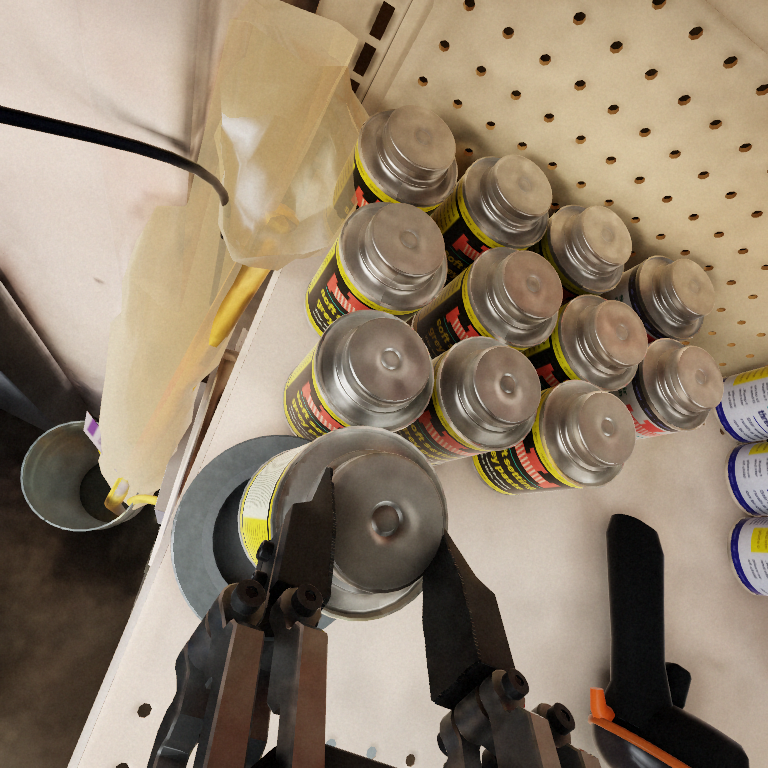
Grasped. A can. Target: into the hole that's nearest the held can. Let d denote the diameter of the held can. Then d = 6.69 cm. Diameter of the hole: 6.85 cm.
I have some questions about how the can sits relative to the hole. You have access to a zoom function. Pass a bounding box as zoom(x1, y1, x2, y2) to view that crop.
zoom(170, 310, 480, 620)
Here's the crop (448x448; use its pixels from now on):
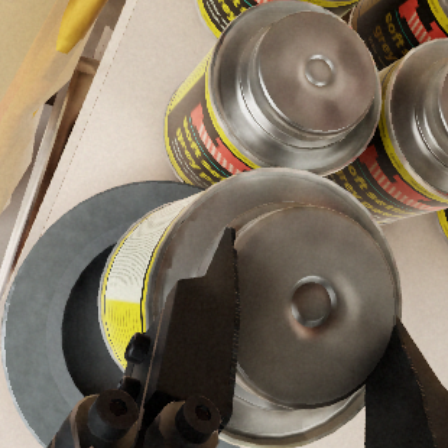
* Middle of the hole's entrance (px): (160, 325)
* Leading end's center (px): (198, 296)
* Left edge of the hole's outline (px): (61, 325)
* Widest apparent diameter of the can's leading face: 204 px
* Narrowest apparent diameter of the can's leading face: 189 px
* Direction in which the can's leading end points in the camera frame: [-0.40, 0.21, 0.89]
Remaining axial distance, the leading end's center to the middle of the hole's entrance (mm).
Unclear from nearly end-on: probably 11 to 40 mm. A look from the side would help.
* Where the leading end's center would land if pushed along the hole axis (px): (181, 298)
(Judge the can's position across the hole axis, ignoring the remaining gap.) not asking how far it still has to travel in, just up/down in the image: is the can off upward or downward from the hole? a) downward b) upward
b
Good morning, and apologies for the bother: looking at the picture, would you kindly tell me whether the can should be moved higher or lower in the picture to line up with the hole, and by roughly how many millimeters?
Lower, by 10 mm
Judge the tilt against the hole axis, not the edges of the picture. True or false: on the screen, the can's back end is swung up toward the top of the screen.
False
